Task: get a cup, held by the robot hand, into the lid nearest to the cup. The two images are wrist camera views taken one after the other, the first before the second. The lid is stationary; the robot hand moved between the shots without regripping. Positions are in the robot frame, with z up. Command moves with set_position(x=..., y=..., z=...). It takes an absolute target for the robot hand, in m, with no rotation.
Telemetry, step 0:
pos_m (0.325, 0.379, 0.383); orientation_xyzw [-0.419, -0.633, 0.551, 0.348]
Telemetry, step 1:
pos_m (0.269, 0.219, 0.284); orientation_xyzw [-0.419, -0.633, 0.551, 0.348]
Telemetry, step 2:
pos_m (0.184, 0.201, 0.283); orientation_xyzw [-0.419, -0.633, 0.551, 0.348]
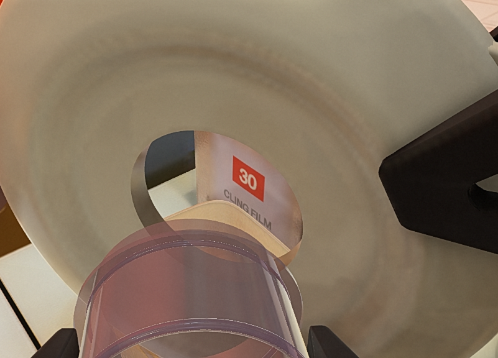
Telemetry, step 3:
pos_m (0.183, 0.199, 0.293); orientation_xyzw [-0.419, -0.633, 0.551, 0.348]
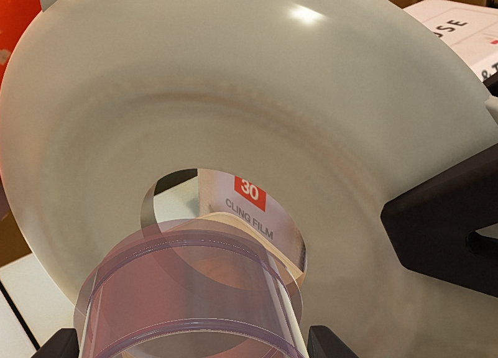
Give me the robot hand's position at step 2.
(0.184, 0.201, 0.283)

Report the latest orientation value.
[-0.419, -0.633, 0.551, 0.348]

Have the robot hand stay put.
set_position(x=0.183, y=0.199, z=0.293)
